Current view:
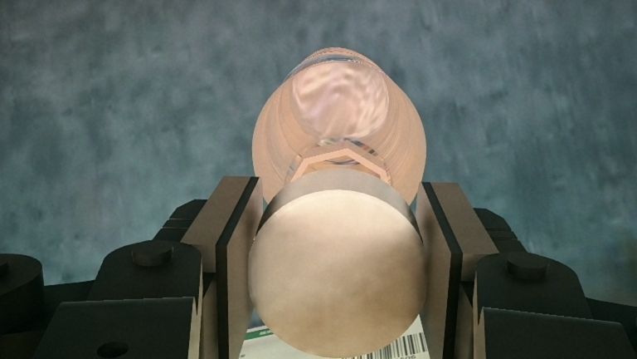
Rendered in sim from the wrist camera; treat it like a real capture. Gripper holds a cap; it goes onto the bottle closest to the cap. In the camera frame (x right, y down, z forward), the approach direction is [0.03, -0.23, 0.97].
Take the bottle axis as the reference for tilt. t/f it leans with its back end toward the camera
false
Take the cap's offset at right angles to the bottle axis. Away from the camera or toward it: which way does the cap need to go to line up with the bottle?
toward
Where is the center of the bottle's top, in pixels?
(338, 204)
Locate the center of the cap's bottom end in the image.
(338, 247)
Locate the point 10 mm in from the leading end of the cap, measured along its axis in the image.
(337, 269)
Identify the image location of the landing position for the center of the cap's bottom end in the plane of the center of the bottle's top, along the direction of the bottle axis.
(338, 211)
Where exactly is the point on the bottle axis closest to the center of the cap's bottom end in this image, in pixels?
(338, 239)
